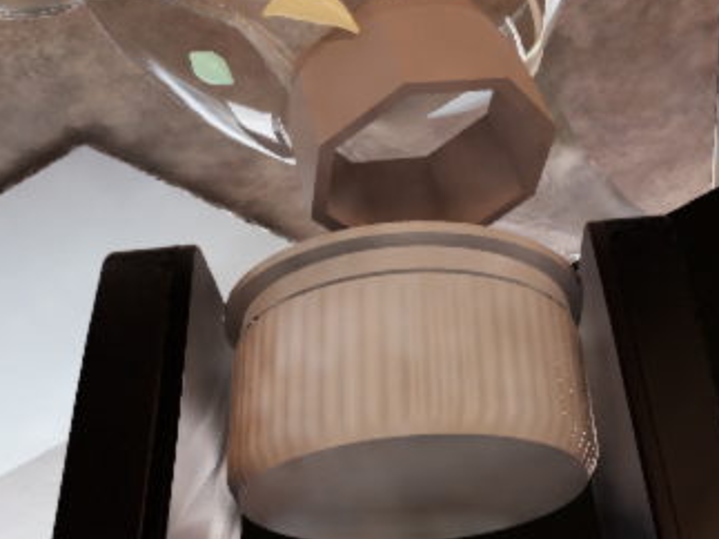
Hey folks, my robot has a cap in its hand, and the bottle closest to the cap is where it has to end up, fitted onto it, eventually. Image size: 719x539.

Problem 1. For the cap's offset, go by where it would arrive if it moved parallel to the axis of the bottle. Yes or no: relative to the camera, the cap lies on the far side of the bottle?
Yes
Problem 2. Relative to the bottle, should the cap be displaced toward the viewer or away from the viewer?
Toward the viewer
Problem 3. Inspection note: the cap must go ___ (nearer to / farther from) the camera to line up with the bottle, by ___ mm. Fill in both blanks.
Nearer to, 1.8 mm
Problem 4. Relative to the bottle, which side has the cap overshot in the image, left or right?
Left
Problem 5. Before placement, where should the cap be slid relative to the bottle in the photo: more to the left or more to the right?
It should be slid more to the right.
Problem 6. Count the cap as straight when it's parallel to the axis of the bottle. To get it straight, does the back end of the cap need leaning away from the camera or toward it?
Toward the camera
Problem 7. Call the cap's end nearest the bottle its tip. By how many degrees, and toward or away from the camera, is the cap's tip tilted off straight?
4 degrees, toward the camera.
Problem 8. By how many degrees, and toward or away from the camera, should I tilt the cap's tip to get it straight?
4 degrees, away from the camera.
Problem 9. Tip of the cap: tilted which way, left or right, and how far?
13° to the right
